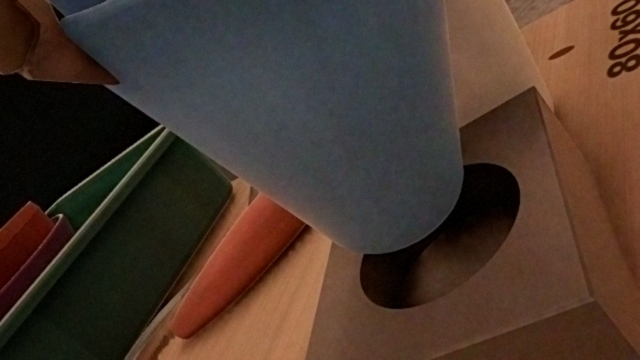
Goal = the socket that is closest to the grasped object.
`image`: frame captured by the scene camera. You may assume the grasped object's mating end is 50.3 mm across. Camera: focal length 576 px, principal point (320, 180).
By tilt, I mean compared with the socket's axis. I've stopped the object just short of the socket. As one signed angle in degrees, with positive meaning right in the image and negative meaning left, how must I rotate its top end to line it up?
-8°

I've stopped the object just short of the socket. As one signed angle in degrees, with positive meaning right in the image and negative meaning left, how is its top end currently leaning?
8°

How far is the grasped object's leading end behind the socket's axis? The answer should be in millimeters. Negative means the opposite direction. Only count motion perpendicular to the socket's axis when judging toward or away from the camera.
+11.9

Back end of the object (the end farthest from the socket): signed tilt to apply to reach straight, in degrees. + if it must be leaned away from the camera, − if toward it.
16°

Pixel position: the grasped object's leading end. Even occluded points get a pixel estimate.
(392, 195)

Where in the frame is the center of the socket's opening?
(433, 231)

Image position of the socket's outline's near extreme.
(474, 275)

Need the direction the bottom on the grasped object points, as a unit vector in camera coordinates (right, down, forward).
[0.46, 0.64, 0.61]

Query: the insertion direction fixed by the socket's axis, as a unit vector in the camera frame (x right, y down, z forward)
[0.64, 0.68, 0.35]

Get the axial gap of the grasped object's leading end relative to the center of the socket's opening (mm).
10.2

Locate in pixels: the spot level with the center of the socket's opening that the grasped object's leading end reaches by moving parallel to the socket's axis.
(413, 219)

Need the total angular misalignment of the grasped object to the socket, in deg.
18
